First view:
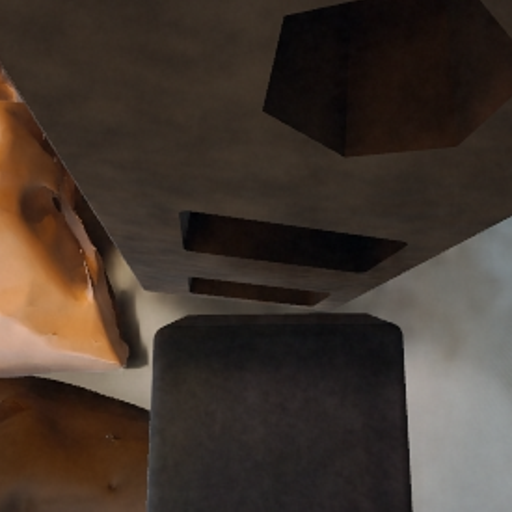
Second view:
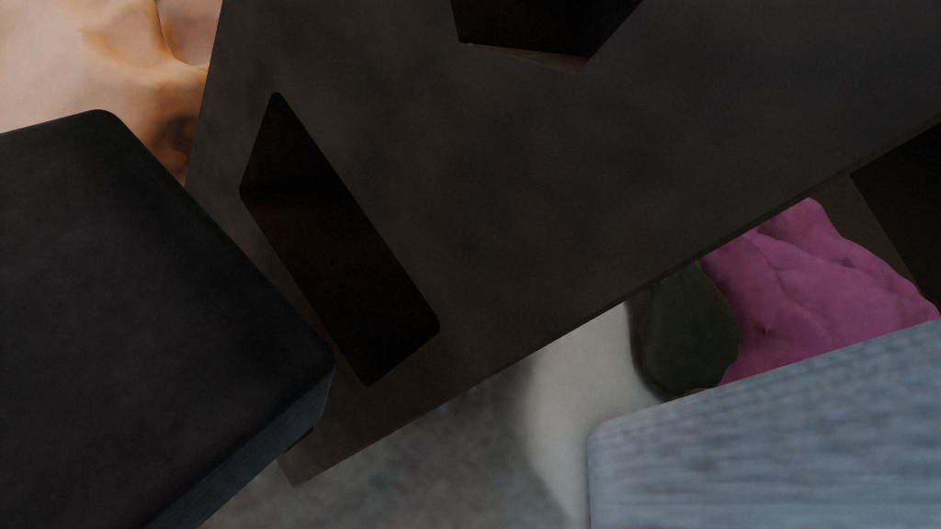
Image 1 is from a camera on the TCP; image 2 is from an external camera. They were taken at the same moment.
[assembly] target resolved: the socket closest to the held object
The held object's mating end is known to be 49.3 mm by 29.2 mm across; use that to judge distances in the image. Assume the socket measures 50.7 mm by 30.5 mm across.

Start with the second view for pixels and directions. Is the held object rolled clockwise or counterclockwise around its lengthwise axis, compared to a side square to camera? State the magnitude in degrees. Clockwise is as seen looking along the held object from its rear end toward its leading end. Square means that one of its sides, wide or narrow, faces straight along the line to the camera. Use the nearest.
counterclockwise, 27.9 deg
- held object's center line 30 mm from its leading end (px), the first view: (279, 460)
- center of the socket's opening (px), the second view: (324, 250)
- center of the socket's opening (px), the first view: (286, 247)
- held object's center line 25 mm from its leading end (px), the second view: (35, 382)
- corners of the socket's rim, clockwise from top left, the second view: (274, 84), (445, 327), (366, 389), (237, 193)
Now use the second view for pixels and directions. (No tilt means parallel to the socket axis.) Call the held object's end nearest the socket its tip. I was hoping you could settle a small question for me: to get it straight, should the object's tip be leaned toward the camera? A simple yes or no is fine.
No
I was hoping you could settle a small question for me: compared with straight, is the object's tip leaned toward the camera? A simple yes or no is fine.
Yes
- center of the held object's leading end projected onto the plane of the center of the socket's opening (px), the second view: (325, 243)
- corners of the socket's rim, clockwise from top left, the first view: (178, 209), (411, 242), (363, 273), (183, 250)
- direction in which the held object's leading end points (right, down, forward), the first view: [-0.01, -0.99, 0.15]
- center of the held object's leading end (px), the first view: (279, 317)
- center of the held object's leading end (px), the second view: (231, 273)
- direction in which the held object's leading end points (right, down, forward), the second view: [0.61, -0.51, 0.60]
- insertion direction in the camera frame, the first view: [0.08, -0.92, 0.37]
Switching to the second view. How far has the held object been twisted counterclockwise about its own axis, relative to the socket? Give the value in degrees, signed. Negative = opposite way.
7.9
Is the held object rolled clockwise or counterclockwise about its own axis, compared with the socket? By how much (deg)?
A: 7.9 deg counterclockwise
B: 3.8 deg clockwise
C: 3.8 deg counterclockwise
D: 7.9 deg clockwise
A
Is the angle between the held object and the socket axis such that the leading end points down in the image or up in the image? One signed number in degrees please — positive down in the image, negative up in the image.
-11.5
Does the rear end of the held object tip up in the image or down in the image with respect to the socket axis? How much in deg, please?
down, 11.5 deg
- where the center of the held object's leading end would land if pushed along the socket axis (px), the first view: (285, 245)
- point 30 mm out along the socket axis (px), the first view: (275, 378)
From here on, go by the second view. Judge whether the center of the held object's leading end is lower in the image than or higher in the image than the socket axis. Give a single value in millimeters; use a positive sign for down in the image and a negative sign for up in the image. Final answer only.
-1.1
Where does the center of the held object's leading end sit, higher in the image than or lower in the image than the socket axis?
higher
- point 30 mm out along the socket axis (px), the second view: (137, 313)
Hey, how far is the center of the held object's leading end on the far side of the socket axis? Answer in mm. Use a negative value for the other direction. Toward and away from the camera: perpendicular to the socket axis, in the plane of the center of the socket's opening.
-1.1
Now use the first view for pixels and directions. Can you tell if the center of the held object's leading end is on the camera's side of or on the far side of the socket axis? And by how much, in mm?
camera's side, 1.5 mm
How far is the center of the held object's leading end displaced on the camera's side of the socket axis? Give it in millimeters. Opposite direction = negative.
1.5
